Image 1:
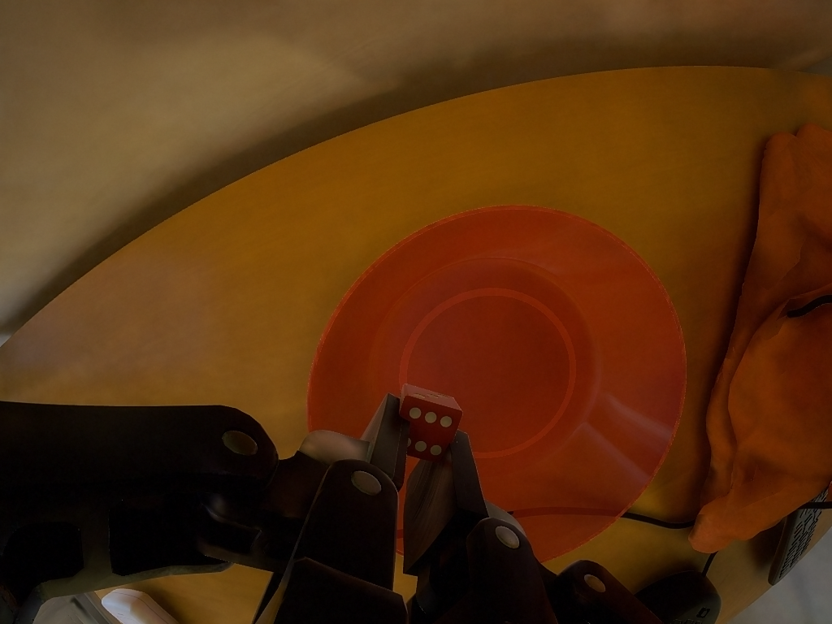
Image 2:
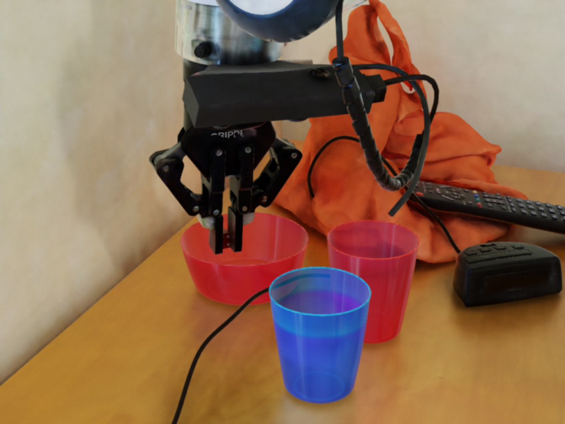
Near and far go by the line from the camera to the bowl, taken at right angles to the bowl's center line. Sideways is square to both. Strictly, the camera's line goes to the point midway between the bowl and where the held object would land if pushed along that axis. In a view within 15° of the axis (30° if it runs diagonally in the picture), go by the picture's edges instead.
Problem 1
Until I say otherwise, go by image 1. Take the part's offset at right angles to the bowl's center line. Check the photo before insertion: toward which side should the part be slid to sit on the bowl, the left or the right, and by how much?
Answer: The right, 25 mm
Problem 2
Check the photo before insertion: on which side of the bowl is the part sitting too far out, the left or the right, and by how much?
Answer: The left, 25 mm
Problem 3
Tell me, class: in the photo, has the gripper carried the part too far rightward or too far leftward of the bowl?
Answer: It has carried it too far leftward.
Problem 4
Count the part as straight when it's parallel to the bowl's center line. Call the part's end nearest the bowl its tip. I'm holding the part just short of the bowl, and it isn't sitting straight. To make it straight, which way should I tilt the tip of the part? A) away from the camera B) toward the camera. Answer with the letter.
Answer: B
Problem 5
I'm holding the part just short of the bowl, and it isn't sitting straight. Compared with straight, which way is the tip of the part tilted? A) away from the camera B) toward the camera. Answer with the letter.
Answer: A
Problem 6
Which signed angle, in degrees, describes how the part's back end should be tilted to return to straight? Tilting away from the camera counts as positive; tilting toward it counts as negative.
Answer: +3°
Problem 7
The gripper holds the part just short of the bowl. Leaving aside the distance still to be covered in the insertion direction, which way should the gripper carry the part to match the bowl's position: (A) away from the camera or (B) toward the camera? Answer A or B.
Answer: A
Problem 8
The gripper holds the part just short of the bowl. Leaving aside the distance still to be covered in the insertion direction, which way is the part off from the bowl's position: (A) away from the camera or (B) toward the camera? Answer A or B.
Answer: B
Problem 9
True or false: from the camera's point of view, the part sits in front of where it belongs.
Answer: True
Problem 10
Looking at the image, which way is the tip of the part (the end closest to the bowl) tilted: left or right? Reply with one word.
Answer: left
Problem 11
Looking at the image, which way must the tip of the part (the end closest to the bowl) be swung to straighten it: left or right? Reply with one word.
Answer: right
